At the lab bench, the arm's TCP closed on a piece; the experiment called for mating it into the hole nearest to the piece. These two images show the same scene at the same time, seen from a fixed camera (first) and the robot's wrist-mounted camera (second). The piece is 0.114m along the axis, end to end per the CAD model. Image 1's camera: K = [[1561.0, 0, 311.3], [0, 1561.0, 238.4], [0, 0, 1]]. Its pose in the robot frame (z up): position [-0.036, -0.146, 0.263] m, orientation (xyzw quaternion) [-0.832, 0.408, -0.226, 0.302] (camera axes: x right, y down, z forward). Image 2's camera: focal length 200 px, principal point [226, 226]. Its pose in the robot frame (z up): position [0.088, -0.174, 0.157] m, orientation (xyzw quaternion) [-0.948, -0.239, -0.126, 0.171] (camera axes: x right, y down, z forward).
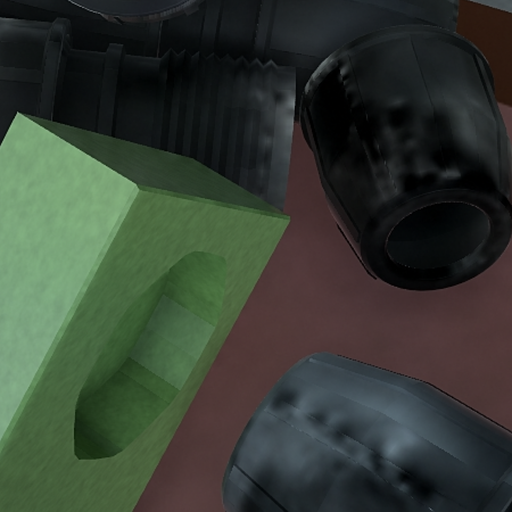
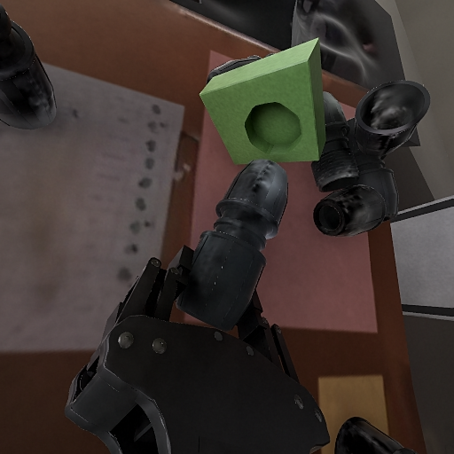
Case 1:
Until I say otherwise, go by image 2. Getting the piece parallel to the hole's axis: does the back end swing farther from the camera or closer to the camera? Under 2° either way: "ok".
ok

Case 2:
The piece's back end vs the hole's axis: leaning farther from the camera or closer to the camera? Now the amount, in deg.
0°

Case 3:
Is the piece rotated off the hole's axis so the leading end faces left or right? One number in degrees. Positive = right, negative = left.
0

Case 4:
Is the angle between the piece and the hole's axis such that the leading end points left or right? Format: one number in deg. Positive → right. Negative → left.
0

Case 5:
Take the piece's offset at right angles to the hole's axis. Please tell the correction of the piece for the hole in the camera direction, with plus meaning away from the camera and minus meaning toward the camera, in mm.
-23 mm
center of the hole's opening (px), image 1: [152, 356]
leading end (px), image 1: [273, 429]
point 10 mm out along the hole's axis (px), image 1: [199, 386]
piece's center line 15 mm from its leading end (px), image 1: [340, 472]
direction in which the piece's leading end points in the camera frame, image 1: [-0.82, -0.48, 0.32]
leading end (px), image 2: [266, 175]
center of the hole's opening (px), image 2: [271, 131]
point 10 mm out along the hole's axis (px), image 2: [267, 140]
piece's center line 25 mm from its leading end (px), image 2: [255, 199]
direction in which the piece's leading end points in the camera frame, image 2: [0.40, -0.83, 0.39]
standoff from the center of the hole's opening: 18 mm
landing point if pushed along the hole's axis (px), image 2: [273, 159]
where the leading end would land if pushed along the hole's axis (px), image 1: [196, 379]

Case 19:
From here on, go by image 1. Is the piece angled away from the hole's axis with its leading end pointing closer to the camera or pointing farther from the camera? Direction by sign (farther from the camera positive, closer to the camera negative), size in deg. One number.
0

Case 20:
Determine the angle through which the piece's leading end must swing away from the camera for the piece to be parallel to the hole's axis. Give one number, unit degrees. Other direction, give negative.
0
